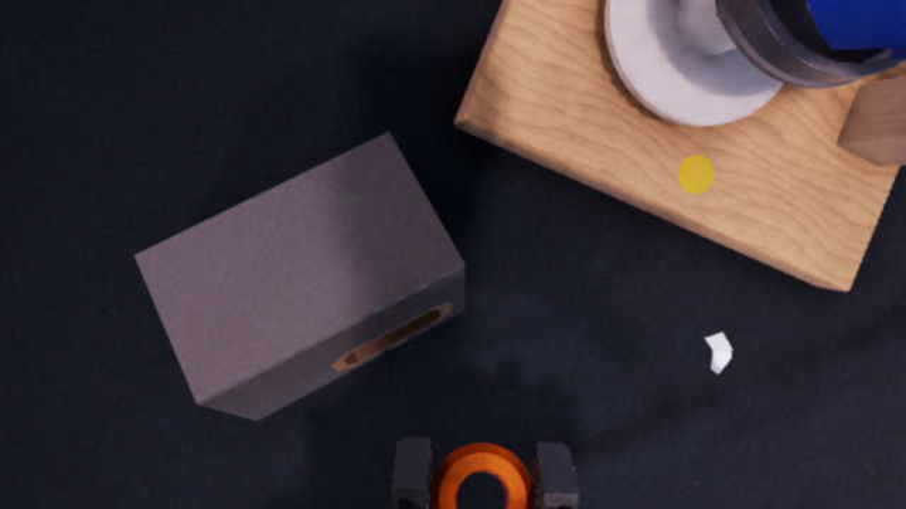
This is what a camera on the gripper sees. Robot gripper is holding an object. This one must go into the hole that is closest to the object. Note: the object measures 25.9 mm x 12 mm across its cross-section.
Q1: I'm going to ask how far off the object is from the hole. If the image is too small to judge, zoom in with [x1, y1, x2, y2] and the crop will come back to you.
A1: [230, 210, 490, 470]
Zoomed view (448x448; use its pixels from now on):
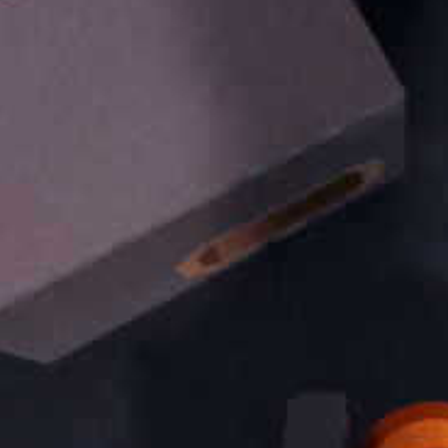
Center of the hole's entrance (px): (282, 219)
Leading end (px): (390, 414)
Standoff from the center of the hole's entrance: 0.033 m
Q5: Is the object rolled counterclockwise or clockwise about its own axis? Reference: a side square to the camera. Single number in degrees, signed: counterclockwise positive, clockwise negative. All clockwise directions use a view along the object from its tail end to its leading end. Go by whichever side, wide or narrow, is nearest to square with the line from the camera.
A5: -2
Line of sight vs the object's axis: 88°
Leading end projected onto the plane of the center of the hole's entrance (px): (289, 219)
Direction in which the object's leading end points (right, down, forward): [-0.47, -0.84, 0.27]
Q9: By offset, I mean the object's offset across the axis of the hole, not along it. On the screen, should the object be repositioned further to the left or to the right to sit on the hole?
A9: It should be repositioned further to the left.
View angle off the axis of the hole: 78°
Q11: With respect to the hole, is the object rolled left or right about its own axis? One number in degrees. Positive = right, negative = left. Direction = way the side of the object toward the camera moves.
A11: 2
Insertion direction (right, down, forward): [-0.48, -0.84, 0.27]
